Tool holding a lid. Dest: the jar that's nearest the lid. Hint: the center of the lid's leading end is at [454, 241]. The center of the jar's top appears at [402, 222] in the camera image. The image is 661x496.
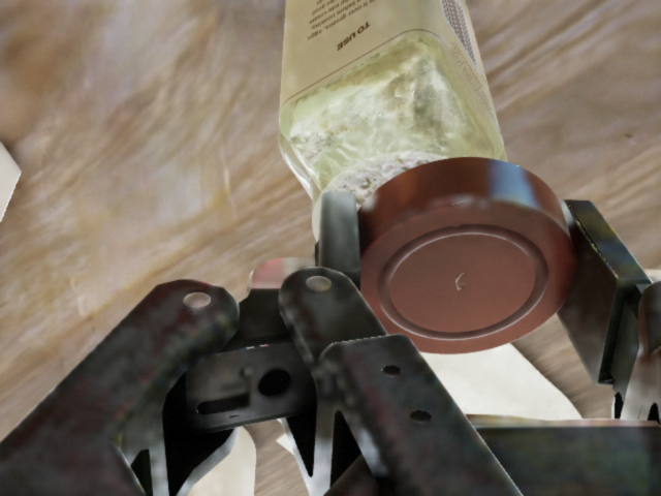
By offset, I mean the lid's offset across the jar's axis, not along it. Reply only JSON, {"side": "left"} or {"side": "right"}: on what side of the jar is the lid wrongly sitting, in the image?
{"side": "right"}

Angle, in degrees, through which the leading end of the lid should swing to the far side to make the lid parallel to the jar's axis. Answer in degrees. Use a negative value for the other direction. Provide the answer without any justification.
0

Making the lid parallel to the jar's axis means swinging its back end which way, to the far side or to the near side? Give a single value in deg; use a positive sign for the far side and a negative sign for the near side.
0

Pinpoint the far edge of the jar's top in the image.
[412, 282]

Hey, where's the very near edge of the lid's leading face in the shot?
[445, 157]

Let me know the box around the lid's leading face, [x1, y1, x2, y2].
[347, 156, 563, 311]

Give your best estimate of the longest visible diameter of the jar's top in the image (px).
180 px

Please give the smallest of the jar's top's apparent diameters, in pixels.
130 px

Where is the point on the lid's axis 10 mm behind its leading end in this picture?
[460, 277]

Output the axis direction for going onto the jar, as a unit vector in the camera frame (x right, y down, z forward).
[-0.01, -0.71, 0.71]

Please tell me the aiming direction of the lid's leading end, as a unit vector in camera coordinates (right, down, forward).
[-0.01, -0.71, 0.70]

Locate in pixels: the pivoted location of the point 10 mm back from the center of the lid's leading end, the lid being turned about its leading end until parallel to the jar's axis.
[460, 277]

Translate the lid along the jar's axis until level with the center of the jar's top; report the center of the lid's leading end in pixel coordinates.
[450, 219]

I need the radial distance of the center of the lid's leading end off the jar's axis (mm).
10.4 mm
